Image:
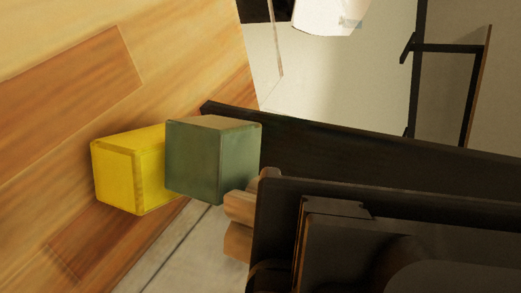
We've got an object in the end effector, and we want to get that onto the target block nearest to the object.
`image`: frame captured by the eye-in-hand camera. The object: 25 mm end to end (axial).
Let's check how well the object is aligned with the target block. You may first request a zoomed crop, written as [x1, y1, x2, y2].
[80, 40, 330, 290]
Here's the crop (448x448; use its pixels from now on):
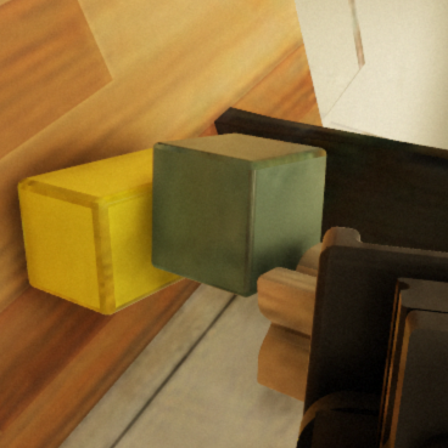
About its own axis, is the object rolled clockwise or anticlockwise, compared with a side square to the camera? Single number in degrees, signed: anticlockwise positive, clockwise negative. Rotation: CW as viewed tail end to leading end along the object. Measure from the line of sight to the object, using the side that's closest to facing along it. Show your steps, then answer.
Across its leading end, its midline runs from [289, 358] to [291, 257]
Square to the camera, that would run from [271, 364] to [307, 255]
So it's rolled about 32° anticlockwise
Answer: +32
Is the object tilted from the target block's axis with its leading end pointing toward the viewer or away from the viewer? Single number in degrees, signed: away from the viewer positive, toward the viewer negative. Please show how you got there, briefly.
Leading end at [290, 309]
10 mm back along its center line: [328, 321]
If it were straight, that would be at [328, 321]
The difference has a component of 0.0 px away from the viewer
At about 2.07 px/mm, that's 0.0 / 2.07 = 0.0 mm
Its tail end leans asin(0.0 / 10) = 0° that way
Answer: 0
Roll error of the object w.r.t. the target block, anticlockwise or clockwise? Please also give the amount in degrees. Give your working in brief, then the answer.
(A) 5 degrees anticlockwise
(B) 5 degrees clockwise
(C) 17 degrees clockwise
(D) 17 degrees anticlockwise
Across its leading end, its midline runs from [289, 358] to [291, 257]
Matched to the target block, that would run from [286, 360] to [293, 255]
So it's rolled about 5° anticlockwise
Answer: A
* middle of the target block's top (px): [291, 219]
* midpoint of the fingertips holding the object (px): [355, 303]
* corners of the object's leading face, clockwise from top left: [256, 277], [320, 240], [317, 335], [256, 385]
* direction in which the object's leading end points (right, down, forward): [-0.85, -0.18, 0.49]
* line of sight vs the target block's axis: 58 degrees
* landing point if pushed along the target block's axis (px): [274, 304]
